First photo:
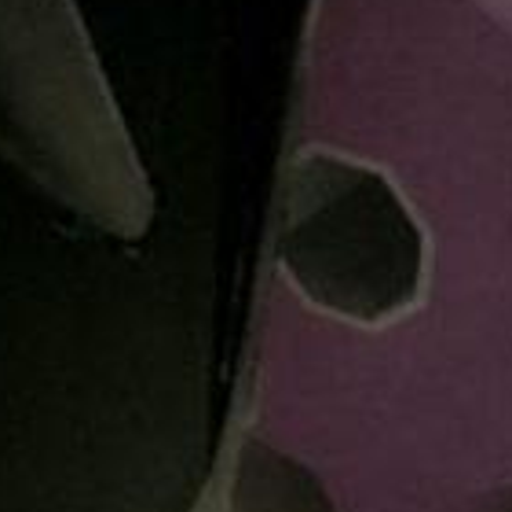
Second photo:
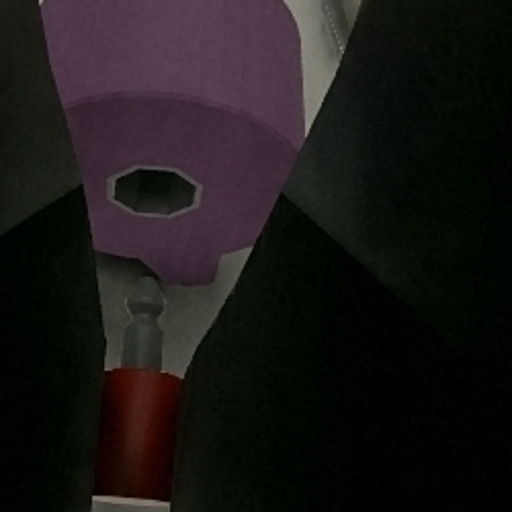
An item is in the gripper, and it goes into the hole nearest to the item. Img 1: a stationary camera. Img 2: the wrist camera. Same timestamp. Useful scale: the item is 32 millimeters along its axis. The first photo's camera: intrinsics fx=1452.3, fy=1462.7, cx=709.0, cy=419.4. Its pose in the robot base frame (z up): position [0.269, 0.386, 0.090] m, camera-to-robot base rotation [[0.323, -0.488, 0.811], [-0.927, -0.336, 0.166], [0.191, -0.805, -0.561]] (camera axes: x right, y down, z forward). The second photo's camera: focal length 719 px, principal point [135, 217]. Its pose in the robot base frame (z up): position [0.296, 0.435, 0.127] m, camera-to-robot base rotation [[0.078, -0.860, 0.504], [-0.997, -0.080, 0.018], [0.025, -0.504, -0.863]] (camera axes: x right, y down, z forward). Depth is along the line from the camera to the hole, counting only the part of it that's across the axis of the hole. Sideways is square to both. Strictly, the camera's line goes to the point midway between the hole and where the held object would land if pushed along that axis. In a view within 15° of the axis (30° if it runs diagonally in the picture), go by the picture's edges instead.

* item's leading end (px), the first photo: [249, 364]
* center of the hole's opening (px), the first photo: [345, 240]
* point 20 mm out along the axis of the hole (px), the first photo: [181, 362]
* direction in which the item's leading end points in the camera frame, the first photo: [0.34, -0.56, 0.76]
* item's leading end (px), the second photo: [147, 278]
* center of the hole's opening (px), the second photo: [154, 192]
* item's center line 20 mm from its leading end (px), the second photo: [137, 413]
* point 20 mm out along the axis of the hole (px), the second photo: [144, 313]
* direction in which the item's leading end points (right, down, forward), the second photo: [0.08, -0.90, 0.43]
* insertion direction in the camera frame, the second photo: [0.08, -0.86, 0.50]
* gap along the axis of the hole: 12.5 mm
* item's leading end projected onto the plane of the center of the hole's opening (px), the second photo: [153, 207]
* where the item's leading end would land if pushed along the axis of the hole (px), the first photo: [343, 289]
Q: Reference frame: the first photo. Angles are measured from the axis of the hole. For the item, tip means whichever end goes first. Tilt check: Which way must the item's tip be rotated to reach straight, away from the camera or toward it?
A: The tip must be rotated 4° away from the camera.
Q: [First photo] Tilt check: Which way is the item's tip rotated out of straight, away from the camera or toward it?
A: The tip is rotated 4° toward the camera.
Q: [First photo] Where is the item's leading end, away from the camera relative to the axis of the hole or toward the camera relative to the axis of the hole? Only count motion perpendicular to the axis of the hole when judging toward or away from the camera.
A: away
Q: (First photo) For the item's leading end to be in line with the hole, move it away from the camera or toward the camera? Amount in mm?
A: 3.2 mm toward
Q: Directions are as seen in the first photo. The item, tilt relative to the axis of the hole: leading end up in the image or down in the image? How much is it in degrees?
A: 3° up
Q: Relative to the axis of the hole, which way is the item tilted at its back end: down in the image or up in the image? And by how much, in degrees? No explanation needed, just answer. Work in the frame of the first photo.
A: 3° down
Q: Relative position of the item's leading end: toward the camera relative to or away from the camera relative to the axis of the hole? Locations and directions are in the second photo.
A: away
